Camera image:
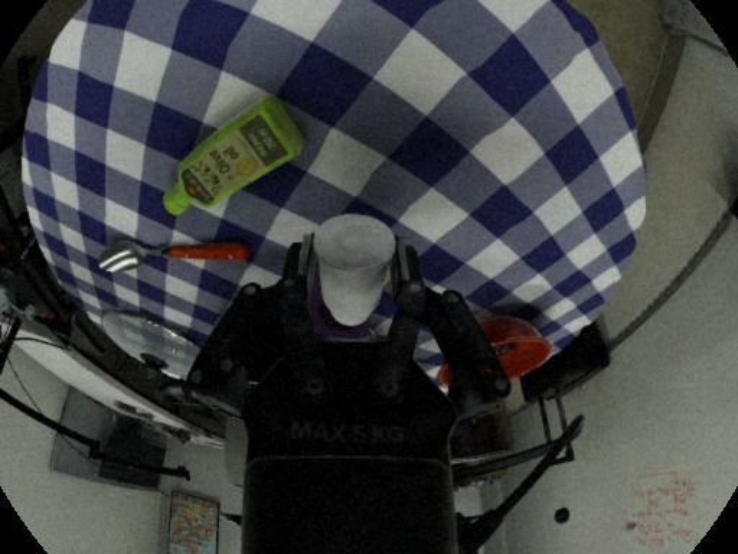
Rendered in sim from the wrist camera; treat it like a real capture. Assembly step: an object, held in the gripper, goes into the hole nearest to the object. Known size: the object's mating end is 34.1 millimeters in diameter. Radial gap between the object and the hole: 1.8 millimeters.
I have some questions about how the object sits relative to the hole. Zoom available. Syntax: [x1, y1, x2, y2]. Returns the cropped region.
[220, 220, 430, 430]
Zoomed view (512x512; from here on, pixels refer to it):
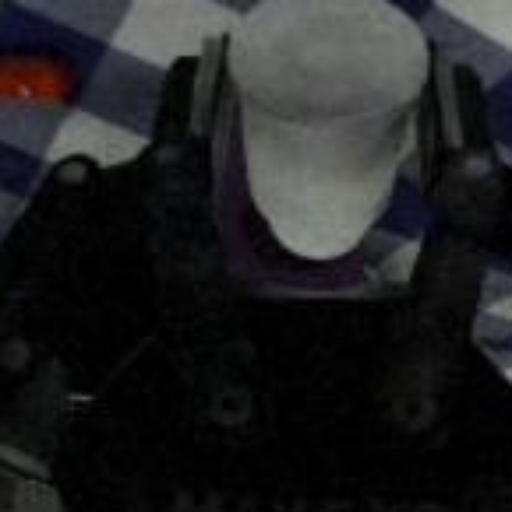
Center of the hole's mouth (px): [292, 224]
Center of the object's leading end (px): [318, 221]
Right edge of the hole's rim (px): [342, 240]
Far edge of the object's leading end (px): [329, 185]
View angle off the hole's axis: 34 deg
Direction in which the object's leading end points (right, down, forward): [-0.08, 0.65, 0.76]
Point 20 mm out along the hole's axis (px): [302, 193]
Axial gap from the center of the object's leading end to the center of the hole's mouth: 37 mm
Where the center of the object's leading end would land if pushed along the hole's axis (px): [298, 277]
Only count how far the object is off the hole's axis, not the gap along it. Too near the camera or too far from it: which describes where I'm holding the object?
Too near the camera.
